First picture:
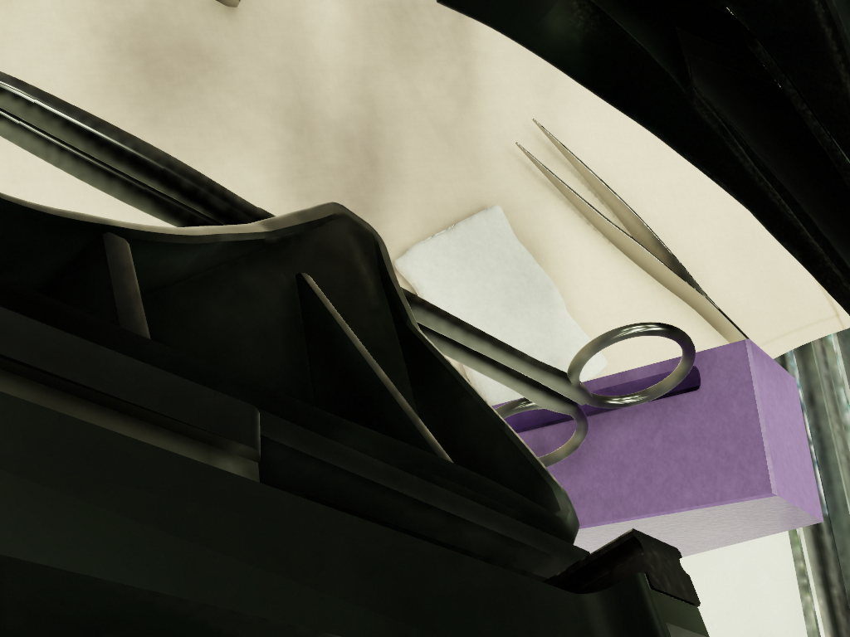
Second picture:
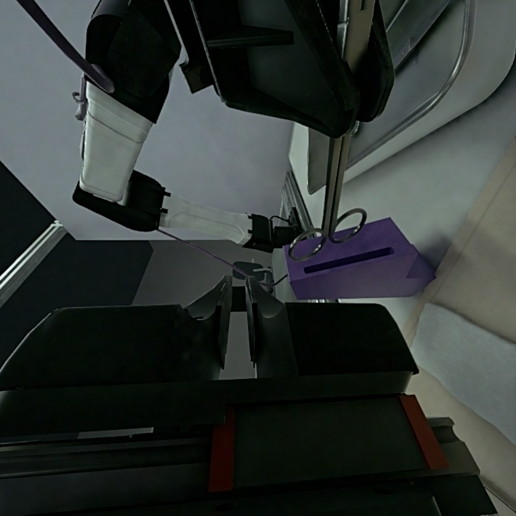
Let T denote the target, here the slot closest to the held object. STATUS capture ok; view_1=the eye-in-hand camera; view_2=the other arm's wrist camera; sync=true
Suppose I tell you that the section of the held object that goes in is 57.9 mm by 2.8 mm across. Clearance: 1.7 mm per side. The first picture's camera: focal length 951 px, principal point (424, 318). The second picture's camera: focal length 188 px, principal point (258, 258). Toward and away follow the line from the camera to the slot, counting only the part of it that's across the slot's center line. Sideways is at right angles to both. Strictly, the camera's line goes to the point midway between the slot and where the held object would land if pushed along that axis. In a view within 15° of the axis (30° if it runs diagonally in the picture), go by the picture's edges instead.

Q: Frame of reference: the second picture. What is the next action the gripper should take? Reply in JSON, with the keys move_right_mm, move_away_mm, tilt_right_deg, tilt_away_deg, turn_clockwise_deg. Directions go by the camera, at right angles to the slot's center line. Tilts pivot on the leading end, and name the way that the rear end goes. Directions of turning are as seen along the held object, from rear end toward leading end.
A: {"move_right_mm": 13.4, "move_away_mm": -5.8, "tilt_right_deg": -7, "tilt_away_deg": 3, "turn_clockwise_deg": 18}
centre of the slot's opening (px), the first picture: (584, 405)
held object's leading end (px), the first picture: (615, 422)
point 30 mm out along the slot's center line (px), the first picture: (521, 371)
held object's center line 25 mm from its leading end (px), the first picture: (551, 389)
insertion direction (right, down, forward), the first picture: [0.60, 0.32, 0.73]
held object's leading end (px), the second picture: (326, 249)
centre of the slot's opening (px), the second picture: (346, 260)
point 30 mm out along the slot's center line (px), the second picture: (347, 232)
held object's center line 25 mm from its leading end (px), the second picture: (328, 226)
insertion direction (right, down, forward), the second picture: [0.34, 0.58, 0.74]
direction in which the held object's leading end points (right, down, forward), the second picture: [0.22, 0.54, 0.81]
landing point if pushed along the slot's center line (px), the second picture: (326, 255)
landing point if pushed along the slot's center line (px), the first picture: (629, 430)
